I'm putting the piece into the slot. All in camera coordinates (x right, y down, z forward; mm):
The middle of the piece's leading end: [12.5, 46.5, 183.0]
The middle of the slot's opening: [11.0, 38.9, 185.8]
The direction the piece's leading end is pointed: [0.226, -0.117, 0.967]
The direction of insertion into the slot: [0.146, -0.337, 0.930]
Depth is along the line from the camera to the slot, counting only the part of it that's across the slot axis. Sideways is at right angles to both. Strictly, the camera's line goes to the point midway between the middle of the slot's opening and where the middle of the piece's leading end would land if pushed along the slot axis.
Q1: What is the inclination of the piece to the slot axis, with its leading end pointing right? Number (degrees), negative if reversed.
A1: +6
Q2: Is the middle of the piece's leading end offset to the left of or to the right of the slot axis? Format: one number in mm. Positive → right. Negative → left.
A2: +3
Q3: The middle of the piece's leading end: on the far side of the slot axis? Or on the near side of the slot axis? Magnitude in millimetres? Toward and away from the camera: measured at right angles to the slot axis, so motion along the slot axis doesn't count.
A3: 6 mm to the far side
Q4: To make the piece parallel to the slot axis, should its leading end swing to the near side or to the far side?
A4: near side
